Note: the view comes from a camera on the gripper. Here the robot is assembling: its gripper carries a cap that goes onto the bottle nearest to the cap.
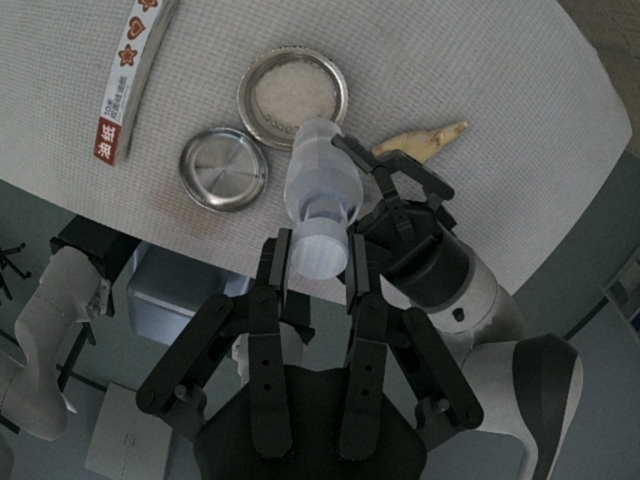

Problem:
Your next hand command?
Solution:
Swing the cap's rear end 4° right and 2° toward the camera, pivoting on its leading end. Move the cap 4.3 mm right and 1.7 mm toward the camera. Then guide it straight on.

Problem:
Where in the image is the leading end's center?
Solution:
(319,240)

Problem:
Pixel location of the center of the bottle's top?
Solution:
(326,227)

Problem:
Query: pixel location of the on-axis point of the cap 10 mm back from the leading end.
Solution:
(319,252)

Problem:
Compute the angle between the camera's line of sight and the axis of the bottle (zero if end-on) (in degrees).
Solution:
34

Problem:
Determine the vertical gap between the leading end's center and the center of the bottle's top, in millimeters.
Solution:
9.6

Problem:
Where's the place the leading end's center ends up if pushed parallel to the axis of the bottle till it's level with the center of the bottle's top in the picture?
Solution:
(319,230)

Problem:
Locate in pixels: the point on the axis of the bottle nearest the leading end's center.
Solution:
(327,237)
